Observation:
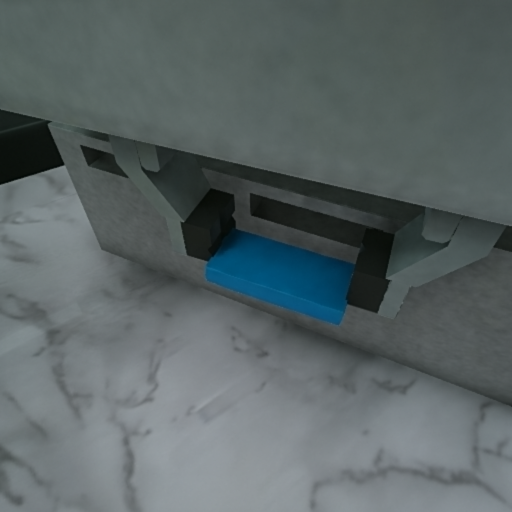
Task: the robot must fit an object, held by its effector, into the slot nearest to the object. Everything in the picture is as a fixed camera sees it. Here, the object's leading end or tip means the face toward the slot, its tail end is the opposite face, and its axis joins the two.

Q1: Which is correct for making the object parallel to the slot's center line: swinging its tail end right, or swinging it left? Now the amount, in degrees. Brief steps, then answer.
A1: Leading end at (291, 252)
10 mm back along its center line: (281, 273)
If it were straight, that would be at (279, 273)
The difference has a component of 1.8 px right
At about 3.22 px/mm, that's 1.8 / 3.22 = 0.6 mm
Its tail end leans asin(0.6 / 10) = 3° that way, so its leading end points left
So: left, 3 degrees
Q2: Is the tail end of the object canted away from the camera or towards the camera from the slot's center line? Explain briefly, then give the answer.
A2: If it were straight, the object would be seen about 49° from end-on
It's seen about 46° from end-on
Its tail end leans 49 - 46 = 3° towards the camera, so its leading end points away from the camera
So: towards
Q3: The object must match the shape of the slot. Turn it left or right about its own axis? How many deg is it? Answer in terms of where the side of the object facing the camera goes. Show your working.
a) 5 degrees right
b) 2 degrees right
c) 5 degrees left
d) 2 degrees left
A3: Across its leading end, its midline runs from (231, 234) to (356, 272)
Matched to the slot, that would run from (231, 236) to (356, 270)
So it's rolled about 2° right
So: d
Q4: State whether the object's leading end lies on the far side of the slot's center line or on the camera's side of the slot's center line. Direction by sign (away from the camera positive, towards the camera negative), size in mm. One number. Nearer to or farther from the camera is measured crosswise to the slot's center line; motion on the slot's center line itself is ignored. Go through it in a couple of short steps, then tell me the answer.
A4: Leading end at (291, 252), slot at (311, 222)
Gap along the axis ≈ 12.9 mm
Pushed straight in, it lands at (304, 228)
Its miss has a component of 8.5 px away from the camera
Scale that way ≈ 2.1 px/mm
Offset = 8.5 / 2.1 = 4.0 mm
So: +4.0
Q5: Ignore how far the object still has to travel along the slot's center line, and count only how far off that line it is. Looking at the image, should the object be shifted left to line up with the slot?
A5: No
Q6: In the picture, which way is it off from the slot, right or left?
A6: left
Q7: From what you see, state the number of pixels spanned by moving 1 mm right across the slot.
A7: 2.9
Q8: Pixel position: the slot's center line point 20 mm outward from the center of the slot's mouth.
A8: (289, 261)
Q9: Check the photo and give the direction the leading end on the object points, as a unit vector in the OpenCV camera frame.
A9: [0.37, -0.66, 0.65]
